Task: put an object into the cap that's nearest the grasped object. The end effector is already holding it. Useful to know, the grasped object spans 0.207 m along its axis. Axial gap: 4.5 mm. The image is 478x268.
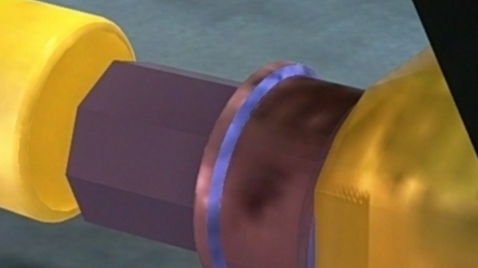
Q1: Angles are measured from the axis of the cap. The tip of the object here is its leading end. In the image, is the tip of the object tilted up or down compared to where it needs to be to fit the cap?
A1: down
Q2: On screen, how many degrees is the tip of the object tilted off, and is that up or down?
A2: 2°, down
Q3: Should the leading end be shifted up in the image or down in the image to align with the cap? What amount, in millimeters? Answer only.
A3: up, 1 mm
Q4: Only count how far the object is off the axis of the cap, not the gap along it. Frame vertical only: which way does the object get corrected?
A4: Toward the top
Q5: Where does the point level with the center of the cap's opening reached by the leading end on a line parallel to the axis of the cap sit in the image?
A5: (90, 133)
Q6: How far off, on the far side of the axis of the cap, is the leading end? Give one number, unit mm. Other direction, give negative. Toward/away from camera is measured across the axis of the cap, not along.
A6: 3
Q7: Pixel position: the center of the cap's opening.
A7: (83, 122)
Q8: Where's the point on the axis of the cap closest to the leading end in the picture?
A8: (109, 130)
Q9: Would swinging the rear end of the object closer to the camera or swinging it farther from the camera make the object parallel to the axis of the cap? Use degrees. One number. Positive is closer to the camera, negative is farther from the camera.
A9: -2
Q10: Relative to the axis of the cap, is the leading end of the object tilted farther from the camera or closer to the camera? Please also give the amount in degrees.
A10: farther, 2°
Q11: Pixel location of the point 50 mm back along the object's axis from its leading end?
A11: (441, 227)
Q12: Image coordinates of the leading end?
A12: (116, 141)
